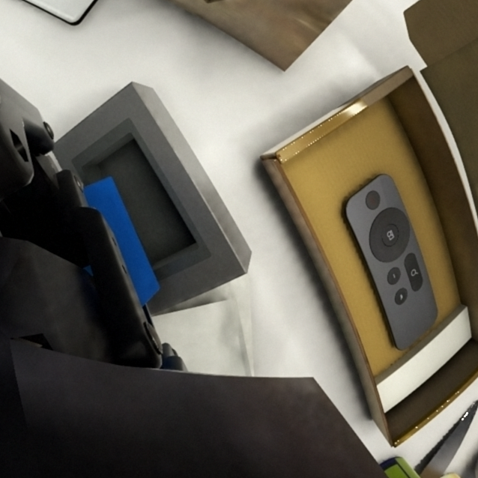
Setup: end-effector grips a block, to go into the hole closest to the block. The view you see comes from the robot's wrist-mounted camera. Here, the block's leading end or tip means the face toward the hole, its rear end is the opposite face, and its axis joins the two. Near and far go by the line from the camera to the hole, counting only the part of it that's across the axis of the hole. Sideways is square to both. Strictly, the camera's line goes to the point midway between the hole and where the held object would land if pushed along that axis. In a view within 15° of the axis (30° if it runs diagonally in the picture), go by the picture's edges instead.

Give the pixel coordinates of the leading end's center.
(114, 239)

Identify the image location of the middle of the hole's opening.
(137, 205)

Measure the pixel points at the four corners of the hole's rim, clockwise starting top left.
(80, 167), (130, 131), (199, 247), (143, 275)

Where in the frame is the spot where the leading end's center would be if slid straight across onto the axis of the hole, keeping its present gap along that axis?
(133, 208)

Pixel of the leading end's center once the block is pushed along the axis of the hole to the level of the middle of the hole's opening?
(118, 236)

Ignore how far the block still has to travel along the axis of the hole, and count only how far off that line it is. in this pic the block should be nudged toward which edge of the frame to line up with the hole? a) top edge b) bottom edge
a

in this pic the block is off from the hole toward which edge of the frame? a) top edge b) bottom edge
b

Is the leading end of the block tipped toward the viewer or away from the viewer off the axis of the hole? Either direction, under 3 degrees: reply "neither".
Toward

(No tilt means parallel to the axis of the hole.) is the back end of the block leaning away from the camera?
yes

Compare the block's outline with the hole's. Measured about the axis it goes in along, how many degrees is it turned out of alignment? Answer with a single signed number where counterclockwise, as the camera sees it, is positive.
-9.9 degrees

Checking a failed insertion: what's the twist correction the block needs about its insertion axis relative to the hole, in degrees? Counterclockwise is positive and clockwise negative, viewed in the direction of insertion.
9.9°

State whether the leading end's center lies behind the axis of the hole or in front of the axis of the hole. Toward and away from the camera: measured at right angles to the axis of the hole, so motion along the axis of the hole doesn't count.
Behind

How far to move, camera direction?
17.8 mm toward the camera.
